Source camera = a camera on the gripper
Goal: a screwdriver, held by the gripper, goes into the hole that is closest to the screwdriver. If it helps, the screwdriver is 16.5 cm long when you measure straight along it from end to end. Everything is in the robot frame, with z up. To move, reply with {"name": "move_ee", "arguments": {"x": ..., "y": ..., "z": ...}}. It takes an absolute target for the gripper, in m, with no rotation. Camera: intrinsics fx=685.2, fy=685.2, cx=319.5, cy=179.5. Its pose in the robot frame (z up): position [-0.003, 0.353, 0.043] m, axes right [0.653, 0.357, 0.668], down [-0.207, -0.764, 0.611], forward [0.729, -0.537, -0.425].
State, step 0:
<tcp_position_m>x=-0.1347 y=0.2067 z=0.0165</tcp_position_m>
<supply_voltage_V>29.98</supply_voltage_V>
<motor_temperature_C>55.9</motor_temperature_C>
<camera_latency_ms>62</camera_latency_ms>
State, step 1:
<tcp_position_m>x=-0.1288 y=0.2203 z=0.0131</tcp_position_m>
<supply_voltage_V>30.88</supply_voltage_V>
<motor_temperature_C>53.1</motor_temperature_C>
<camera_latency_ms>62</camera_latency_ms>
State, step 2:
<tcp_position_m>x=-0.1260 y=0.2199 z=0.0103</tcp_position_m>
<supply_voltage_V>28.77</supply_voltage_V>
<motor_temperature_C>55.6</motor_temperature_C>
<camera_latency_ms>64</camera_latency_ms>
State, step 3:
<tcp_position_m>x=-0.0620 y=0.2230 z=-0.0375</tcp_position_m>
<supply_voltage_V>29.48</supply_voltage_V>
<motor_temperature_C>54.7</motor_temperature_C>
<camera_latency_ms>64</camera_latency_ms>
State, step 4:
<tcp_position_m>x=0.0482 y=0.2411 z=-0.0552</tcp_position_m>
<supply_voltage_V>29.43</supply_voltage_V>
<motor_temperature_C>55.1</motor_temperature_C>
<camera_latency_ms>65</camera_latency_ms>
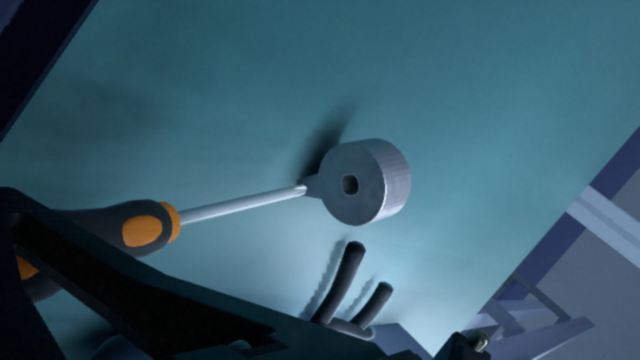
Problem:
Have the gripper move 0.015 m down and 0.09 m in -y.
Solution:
{"name": "move_ee", "arguments": {"x": 0.0482, "y": 0.1511, "z": -0.0702}}

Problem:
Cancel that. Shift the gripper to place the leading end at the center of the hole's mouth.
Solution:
{"name": "move_ee", "arguments": {"x": 0.0675, "y": 0.2426, "z": -0.0489}}
